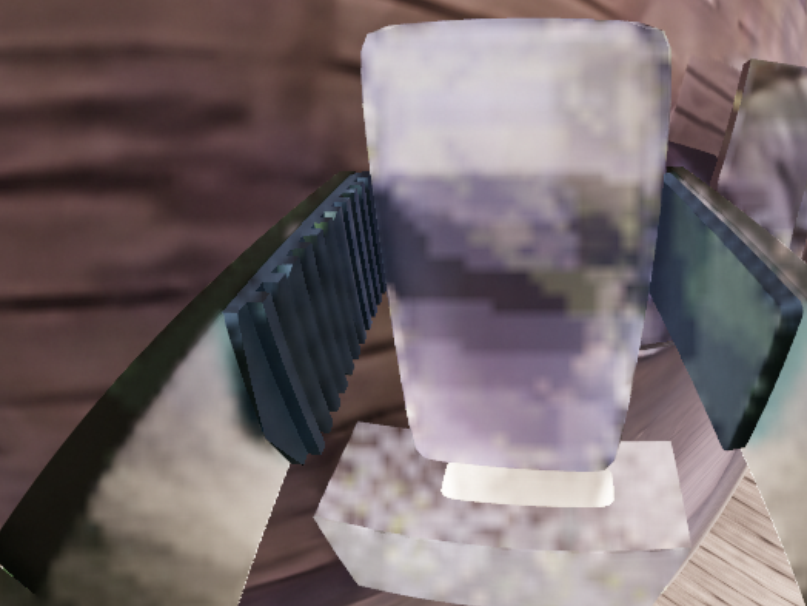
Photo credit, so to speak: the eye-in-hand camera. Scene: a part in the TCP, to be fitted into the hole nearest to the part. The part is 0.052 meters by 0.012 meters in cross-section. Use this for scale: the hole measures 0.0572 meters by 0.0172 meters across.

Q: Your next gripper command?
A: Shift the part 4.1 mm right and 13.4 mm away from the camera. Then guide it straight in.
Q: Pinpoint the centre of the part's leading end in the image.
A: (514, 453)
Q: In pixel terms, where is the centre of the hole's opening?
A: (528, 484)
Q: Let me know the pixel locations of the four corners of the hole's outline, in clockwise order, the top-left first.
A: (448, 458), (611, 466), (614, 507), (439, 497)
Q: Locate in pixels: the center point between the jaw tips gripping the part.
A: (512, 228)
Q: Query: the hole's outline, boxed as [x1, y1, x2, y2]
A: [439, 458, 614, 507]
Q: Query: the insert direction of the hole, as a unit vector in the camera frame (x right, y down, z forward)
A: [0.02, 0.91, 0.42]
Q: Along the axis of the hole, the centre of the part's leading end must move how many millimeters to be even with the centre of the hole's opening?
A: 34.3 mm
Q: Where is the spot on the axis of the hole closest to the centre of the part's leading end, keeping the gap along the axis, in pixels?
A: (530, 417)
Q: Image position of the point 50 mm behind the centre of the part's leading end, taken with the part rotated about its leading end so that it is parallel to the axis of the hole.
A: (514, 291)
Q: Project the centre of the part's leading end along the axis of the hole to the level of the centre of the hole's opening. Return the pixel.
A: (514, 517)
